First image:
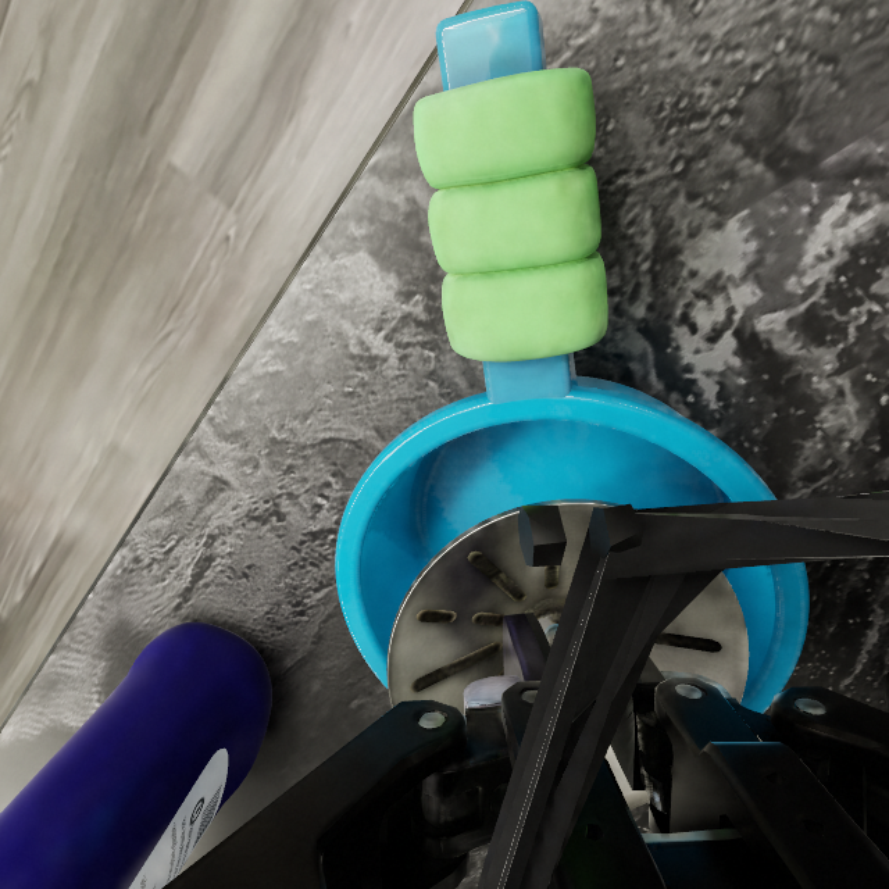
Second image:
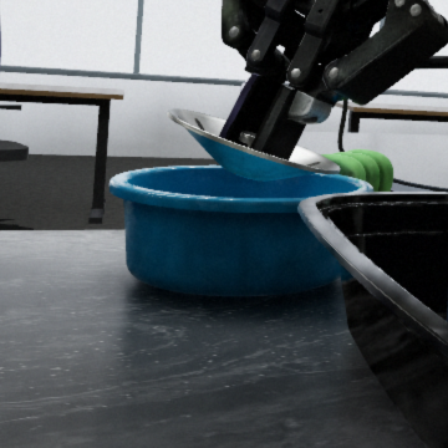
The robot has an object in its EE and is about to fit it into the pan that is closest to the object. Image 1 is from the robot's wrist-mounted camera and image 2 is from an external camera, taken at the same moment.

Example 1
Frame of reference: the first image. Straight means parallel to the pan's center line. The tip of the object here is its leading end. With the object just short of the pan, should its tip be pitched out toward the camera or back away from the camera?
Out toward the camera
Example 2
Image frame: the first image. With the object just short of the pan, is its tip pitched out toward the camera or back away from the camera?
Back away from the camera
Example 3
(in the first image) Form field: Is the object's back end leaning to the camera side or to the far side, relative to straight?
The back end leans 11.0° to the camera side.
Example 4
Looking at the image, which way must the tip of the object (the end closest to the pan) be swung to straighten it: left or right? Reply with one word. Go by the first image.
right
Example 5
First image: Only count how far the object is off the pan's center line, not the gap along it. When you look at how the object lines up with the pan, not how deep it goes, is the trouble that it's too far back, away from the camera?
Yes
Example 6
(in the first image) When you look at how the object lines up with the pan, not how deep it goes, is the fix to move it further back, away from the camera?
No
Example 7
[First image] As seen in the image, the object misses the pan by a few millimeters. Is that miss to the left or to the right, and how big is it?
To the right, 1 mm
